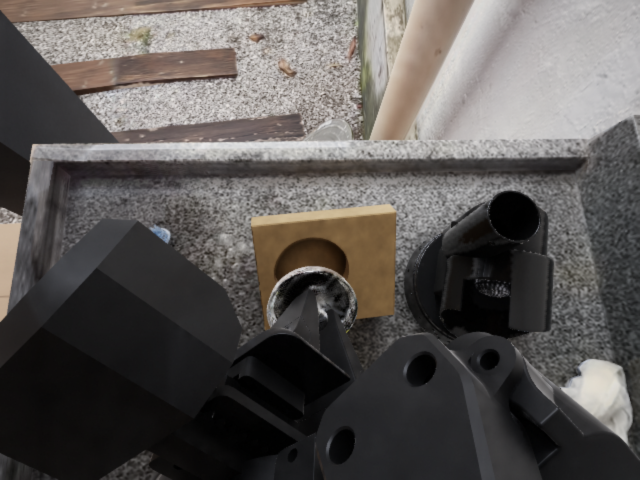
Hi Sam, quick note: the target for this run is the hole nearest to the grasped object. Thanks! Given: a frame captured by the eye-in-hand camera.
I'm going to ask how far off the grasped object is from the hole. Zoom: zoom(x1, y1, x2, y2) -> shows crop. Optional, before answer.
zoom(170, 130, 380, 340)
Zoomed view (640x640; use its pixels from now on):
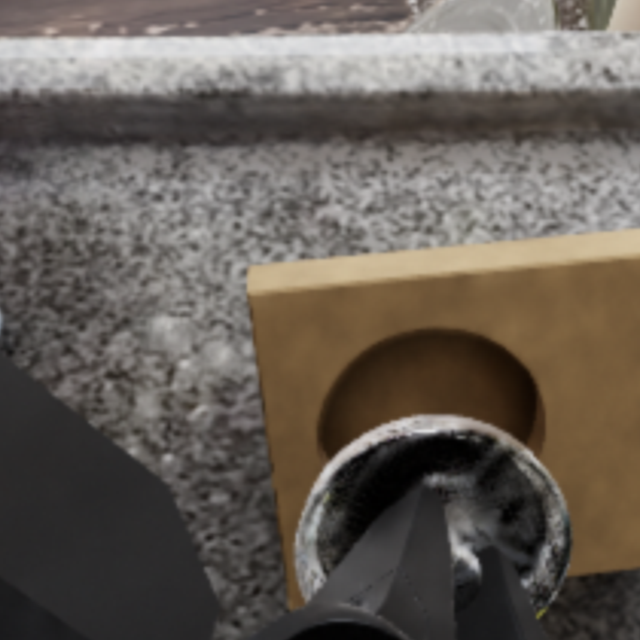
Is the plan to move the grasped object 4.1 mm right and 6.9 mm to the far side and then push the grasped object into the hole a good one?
Yes. It's already straight, so go ahead.
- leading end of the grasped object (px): [430, 527]
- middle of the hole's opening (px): [432, 434]
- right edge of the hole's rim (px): [544, 408]
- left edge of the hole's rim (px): [319, 459]
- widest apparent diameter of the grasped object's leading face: 257 px
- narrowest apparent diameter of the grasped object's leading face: 217 px
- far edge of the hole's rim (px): [453, 530]
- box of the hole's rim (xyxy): [317, 327, 545, 533]
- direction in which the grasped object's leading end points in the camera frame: [-0.13, -0.39, 0.91]
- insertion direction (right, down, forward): [-0.13, -0.38, 0.91]
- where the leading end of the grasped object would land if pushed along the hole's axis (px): [406, 408]
